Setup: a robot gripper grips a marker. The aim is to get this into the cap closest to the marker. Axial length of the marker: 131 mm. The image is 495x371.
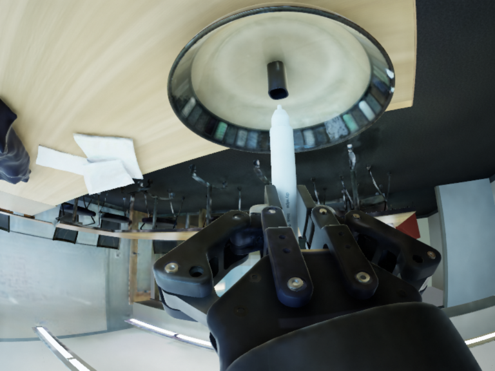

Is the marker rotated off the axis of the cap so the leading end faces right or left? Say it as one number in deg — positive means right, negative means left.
0

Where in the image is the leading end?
(279, 105)

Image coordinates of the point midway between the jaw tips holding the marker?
(283, 197)

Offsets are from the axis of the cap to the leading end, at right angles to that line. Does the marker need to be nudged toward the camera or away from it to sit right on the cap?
Away from it

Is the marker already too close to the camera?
Yes

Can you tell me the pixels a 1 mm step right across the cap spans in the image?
1.1

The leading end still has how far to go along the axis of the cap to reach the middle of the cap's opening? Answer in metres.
0.0182 m

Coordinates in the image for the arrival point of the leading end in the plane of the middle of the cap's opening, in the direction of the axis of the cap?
(277, 88)

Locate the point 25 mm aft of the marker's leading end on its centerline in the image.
(281, 130)

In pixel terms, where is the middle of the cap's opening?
(278, 93)

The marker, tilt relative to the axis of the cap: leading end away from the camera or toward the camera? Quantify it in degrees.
Toward, 1°

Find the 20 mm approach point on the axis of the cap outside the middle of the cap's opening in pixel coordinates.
(279, 111)

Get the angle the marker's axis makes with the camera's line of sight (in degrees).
55°

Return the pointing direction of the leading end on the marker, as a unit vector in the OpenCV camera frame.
[0.00, -0.96, 0.28]
